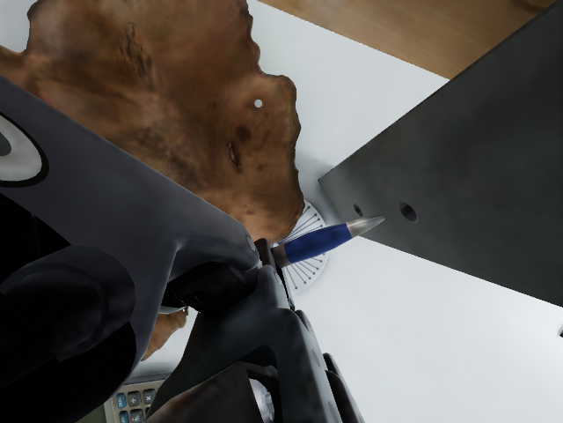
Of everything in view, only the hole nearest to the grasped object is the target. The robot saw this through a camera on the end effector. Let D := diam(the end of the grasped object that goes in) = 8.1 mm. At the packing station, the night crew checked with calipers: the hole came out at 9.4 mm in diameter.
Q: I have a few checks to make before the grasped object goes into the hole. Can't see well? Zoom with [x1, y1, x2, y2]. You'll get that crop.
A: [300, 140, 440, 280]
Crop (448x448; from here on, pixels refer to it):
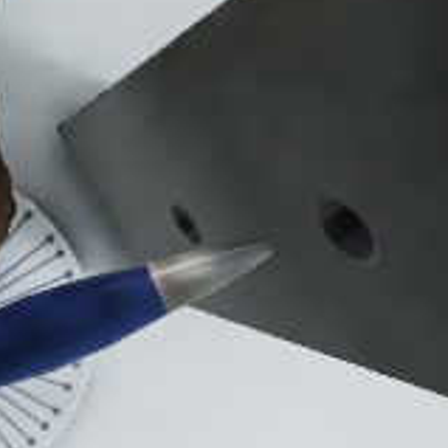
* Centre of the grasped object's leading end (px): (267, 246)
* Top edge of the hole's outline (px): (321, 200)
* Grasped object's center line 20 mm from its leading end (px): (123, 301)
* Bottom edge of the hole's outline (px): (368, 261)
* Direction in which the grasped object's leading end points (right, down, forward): [0.87, -0.40, -0.29]
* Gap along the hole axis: 0.0093 m
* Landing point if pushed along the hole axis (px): (328, 211)
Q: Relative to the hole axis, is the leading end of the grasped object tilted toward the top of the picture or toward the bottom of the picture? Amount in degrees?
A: 10 degrees down
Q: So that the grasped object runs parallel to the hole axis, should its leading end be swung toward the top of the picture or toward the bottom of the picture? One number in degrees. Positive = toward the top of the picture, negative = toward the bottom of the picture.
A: 10
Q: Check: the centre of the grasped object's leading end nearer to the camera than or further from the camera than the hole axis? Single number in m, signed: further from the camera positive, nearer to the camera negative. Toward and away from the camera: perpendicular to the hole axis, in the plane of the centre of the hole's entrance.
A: 0.0003
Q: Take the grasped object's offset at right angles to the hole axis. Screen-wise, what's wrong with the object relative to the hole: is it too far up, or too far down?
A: It's too far up on the screen.
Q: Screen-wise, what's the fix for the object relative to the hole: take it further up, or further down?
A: Take it further down on the screen.
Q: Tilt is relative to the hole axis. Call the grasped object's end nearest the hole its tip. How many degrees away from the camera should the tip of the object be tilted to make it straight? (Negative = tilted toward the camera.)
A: 15°
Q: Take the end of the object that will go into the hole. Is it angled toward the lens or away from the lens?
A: Toward the lens
